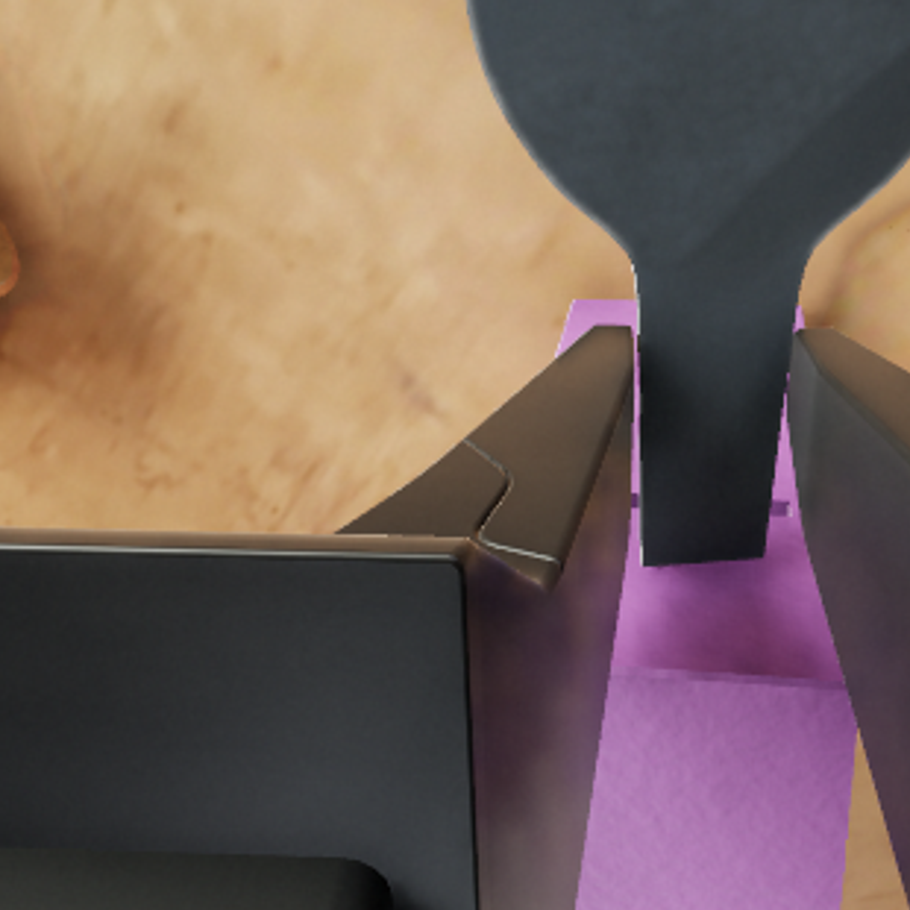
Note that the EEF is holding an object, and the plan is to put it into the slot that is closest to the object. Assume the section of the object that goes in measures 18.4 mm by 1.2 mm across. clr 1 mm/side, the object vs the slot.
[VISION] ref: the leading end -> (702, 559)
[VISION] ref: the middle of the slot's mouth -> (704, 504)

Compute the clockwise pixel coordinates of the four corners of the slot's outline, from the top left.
(622, 492), (789, 500), (790, 516), (619, 507)
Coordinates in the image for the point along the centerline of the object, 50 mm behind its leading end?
(728, 119)
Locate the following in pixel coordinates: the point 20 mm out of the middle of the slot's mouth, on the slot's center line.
(707, 357)
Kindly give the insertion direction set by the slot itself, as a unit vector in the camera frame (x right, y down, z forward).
[0.03, 0.92, 0.38]
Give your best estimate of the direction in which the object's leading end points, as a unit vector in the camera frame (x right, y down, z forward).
[-0.01, 0.93, 0.37]
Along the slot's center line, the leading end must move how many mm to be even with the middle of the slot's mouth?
0.7 mm
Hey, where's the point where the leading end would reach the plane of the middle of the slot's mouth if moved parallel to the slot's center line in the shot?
(701, 565)
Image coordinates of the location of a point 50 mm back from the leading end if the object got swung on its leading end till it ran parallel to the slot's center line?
(710, 121)
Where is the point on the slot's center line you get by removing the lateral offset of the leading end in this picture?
(704, 499)
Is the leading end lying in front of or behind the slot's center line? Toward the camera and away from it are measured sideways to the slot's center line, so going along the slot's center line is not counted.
in front
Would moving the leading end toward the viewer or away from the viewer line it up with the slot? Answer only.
away
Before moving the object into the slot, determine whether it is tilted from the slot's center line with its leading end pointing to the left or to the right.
left
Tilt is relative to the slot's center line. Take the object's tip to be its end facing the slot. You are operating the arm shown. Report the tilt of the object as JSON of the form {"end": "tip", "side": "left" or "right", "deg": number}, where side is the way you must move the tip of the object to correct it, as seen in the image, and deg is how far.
{"end": "tip", "side": "right", "deg": 2}
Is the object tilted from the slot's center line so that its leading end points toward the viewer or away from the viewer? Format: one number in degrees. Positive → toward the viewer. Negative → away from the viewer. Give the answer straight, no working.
1
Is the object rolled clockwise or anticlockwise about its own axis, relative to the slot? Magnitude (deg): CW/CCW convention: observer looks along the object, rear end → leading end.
anticlockwise, 13 degrees
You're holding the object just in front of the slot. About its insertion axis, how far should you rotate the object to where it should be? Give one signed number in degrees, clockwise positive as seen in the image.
+13°
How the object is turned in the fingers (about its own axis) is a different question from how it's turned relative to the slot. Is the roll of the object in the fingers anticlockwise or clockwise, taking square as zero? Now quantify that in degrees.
anticlockwise, 8 degrees
